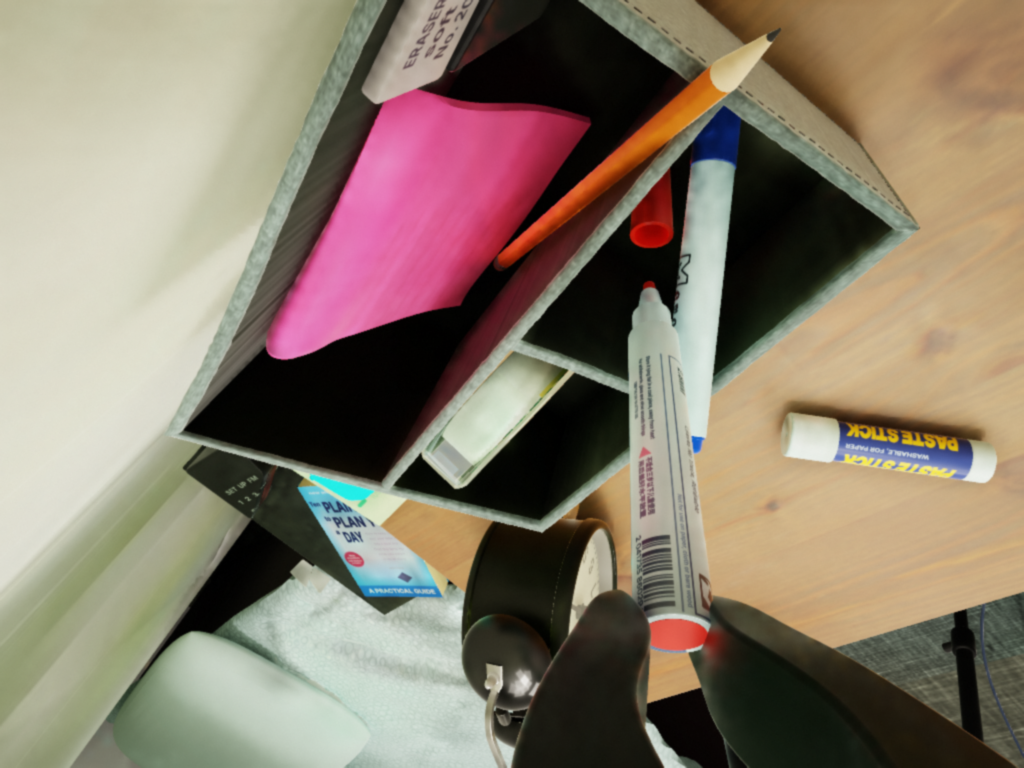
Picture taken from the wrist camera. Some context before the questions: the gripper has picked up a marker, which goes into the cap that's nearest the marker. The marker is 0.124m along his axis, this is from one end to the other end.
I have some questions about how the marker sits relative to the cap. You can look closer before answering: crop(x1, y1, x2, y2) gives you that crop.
crop(530, 170, 720, 360)
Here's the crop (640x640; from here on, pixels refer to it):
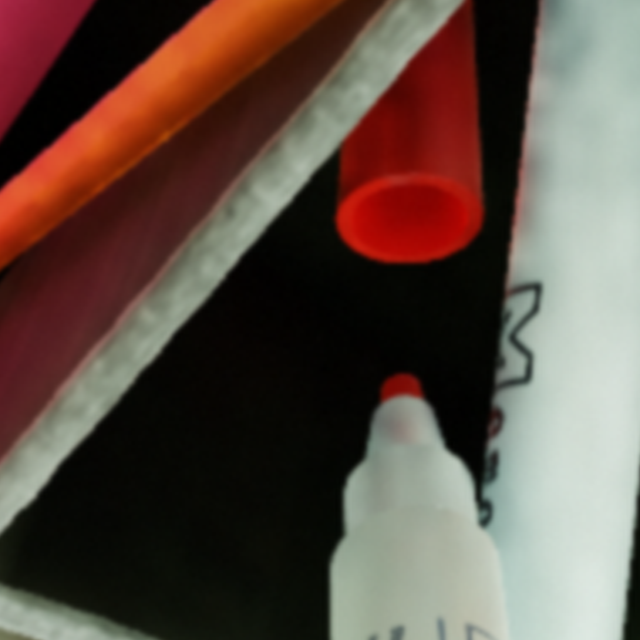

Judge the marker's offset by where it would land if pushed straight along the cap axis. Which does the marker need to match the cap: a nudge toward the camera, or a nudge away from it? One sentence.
It needs a nudge away from the camera.

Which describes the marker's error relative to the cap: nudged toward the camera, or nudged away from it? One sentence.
It's nudged toward the camera.

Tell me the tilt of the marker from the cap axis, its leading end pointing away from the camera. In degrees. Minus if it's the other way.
22

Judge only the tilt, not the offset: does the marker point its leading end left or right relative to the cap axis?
left

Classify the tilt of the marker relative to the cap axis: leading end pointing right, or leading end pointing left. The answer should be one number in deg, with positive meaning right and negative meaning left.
-3

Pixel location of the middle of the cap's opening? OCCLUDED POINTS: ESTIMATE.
(409, 220)

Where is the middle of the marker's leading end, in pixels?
(400, 385)

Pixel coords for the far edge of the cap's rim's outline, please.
(408, 255)

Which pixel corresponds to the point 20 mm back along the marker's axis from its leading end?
(409, 508)

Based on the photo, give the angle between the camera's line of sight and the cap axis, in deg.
53

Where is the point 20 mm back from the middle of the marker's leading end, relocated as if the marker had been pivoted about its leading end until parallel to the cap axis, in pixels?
(398, 560)

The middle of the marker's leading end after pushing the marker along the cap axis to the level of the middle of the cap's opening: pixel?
(403, 199)

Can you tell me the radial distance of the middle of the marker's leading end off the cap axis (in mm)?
4
